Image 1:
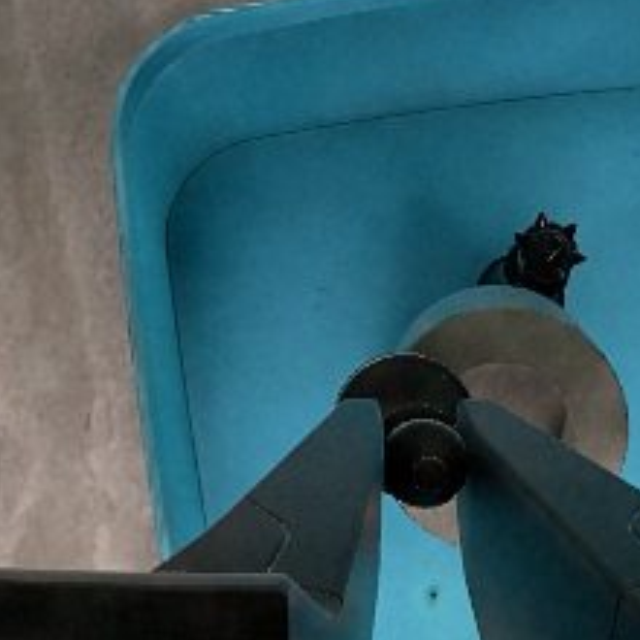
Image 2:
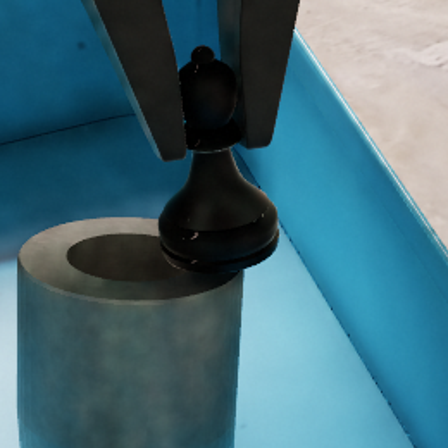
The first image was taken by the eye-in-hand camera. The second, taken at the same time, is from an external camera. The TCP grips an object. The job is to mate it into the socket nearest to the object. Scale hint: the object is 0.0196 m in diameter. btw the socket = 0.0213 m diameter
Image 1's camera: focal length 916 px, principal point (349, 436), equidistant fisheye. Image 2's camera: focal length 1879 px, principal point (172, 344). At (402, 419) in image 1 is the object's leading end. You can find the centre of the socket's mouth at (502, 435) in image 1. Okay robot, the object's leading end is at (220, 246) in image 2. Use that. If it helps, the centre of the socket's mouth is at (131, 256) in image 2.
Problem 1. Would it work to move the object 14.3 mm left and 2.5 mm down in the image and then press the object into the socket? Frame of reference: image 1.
Not yet. That move goes the wrong way. Tilt the object's rear end 9 degrees left and 4 degrees down in the image, pivoting on its leading end. Move the object 14.3 mm right and 2.5 mm down in the image. Then guide it straight in.
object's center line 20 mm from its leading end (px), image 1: (416, 448)
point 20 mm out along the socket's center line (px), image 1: (509, 478)
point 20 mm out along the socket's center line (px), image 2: (134, 140)
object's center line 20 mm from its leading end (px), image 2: (209, 135)
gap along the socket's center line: 2.3 mm
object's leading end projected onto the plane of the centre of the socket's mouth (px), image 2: (219, 259)
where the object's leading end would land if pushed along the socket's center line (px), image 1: (403, 415)
